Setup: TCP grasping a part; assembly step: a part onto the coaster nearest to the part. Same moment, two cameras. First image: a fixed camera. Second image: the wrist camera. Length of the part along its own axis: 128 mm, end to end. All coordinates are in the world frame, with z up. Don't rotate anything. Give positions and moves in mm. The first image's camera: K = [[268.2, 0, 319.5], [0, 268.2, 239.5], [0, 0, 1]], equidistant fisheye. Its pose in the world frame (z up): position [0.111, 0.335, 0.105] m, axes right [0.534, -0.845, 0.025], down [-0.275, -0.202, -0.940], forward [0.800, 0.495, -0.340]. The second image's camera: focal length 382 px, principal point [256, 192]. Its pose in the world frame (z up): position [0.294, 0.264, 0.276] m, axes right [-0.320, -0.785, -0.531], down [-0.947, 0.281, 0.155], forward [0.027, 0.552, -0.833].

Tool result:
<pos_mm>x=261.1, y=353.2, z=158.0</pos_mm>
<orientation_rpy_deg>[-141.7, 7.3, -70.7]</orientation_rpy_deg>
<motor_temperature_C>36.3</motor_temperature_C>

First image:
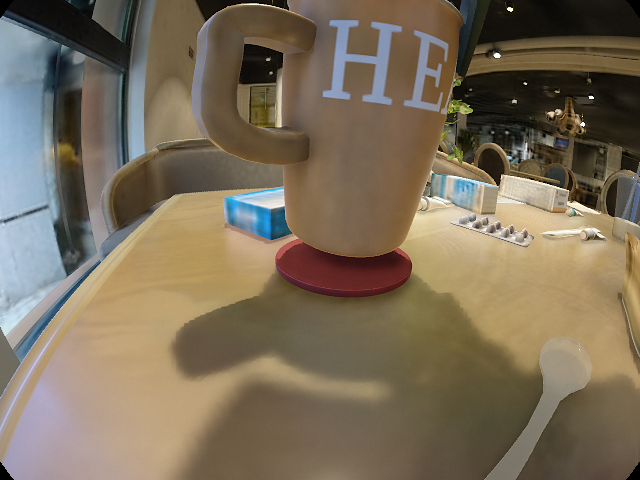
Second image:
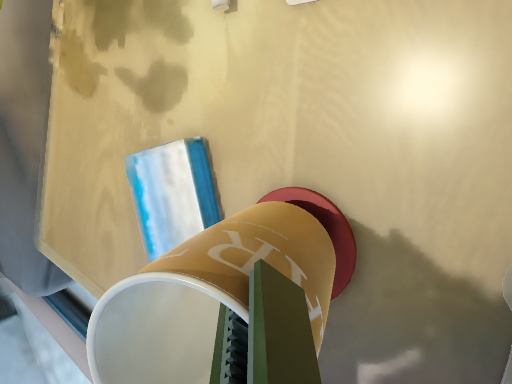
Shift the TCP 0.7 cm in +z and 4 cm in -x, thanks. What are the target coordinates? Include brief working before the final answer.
Now at x=261.1, y=353.2, z=158.0
Move by x=-40.0, y=0.0, z=7.0
x: 261.1 - 40.0 = 221.1
y: 353.2 + 0.0 = 353.2
z: 158.0 + 7.0 = 165.0
Answer: x=221.1, y=353.2, z=165.0

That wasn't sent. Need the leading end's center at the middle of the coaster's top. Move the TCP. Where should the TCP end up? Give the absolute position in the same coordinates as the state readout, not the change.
x=259.5, y=352.7, z=137.8
